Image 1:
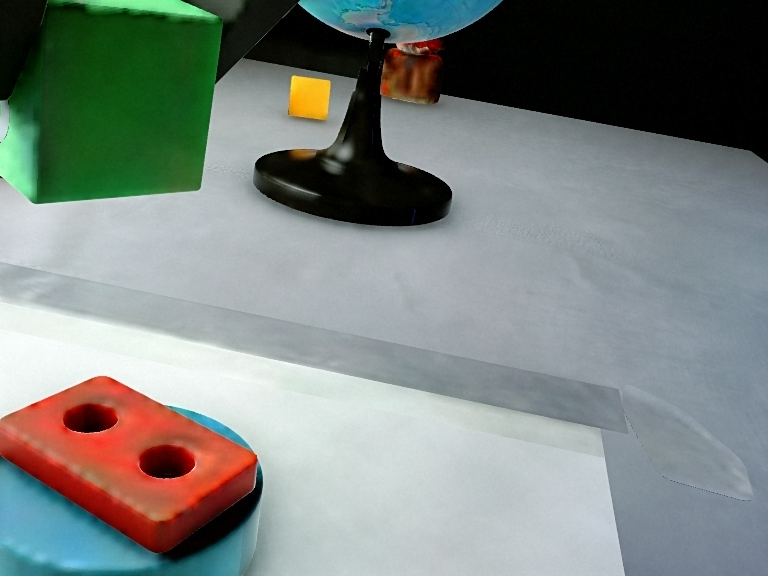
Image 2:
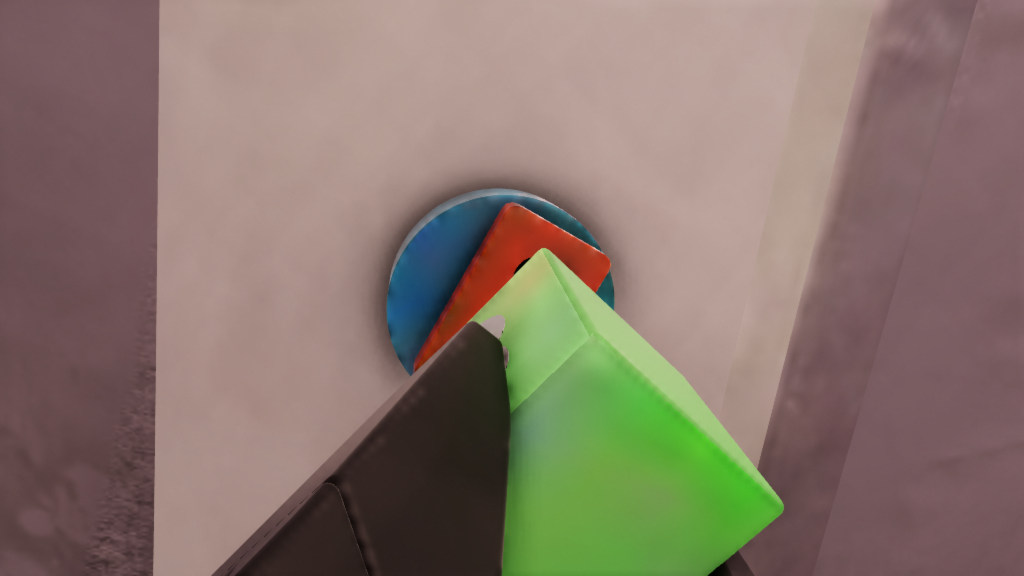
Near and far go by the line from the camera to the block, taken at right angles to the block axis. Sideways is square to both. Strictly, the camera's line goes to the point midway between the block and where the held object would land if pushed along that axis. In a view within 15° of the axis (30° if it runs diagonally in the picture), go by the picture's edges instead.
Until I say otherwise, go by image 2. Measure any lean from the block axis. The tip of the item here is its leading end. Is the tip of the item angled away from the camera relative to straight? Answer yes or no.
no
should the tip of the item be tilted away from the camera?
yes
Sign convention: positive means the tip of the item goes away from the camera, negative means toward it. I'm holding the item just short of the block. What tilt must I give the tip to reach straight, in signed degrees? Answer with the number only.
2
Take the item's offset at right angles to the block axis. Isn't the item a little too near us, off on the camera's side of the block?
Yes
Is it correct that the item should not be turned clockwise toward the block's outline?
Yes
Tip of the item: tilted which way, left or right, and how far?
4° to the right
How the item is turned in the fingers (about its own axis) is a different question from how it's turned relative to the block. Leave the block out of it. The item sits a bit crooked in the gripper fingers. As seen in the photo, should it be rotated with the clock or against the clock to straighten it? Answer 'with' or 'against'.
against
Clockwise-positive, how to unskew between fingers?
-2°
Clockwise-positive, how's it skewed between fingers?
+2°
